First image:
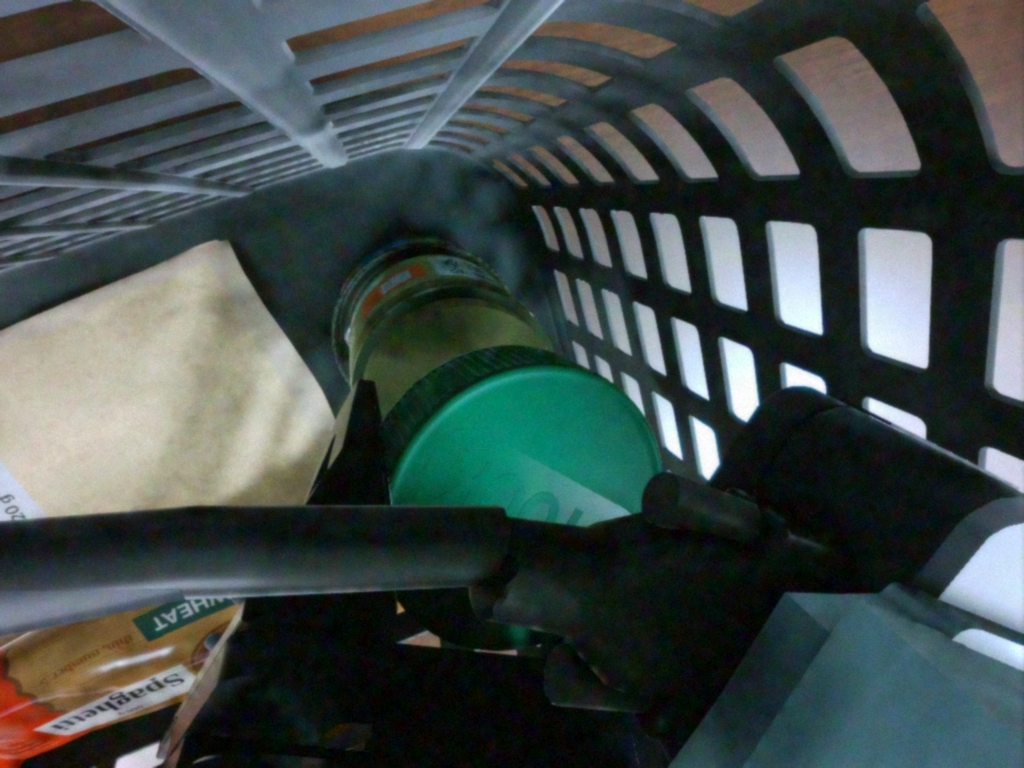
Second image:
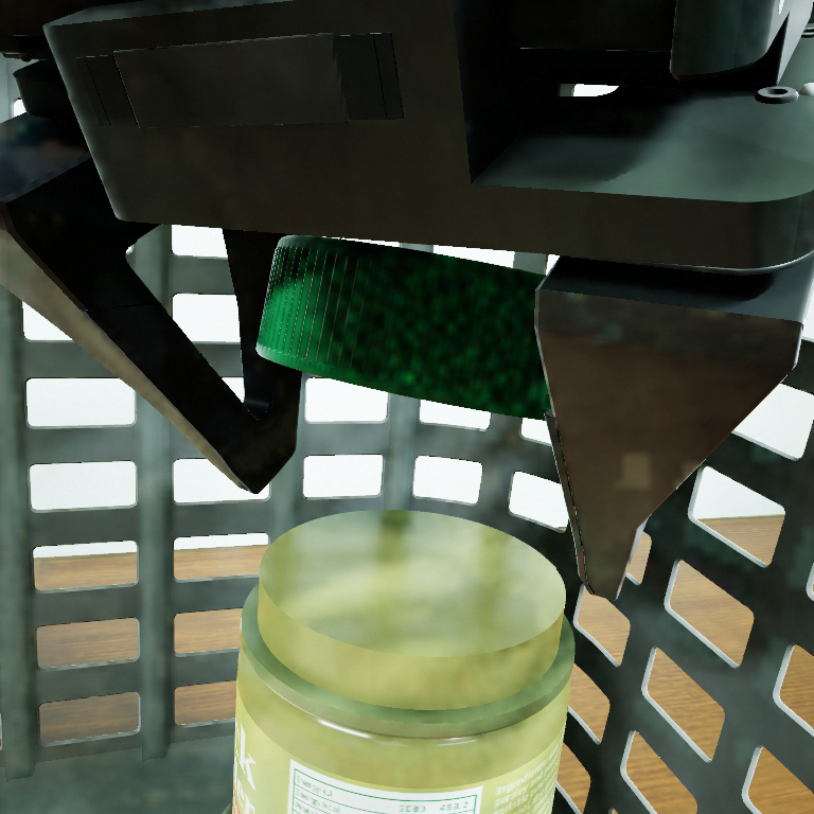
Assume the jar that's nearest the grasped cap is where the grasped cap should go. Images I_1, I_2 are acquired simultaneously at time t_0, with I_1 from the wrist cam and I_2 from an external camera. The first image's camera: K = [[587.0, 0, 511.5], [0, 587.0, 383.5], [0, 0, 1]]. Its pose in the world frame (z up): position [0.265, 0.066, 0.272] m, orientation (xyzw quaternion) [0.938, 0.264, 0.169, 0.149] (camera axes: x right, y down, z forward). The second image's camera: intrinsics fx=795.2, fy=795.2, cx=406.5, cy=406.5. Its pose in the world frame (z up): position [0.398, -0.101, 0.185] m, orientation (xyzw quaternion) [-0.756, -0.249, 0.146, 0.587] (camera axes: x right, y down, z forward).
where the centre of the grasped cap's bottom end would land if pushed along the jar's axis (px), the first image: [474, 415]
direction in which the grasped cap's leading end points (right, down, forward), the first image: [-0.35, -0.21, 0.91]
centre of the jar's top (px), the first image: [465, 403]
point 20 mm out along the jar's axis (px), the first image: [477, 433]
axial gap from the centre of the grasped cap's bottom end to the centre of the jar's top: 0.039 m
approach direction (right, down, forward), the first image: [-0.24, -0.37, 0.90]
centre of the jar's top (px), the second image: [413, 568]
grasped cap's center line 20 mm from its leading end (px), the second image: [466, 272]
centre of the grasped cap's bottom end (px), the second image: [444, 384]
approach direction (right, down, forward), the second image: [-0.07, 0.96, 0.27]

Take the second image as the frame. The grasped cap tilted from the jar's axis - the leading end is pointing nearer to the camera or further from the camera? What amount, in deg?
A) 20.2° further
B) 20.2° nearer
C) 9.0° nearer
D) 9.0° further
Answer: C

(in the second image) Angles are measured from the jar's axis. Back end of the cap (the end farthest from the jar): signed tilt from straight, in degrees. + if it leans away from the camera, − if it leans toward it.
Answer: 9.0°

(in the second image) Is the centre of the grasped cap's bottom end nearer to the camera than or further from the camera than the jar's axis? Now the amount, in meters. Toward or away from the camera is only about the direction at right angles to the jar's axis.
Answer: nearer, 0.004 m
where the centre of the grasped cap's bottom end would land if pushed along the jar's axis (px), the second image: [427, 579]
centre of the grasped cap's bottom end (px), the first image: [503, 481]
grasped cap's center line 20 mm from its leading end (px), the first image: [534, 515]

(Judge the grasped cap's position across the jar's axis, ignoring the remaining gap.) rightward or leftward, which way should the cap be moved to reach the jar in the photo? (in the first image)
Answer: leftward
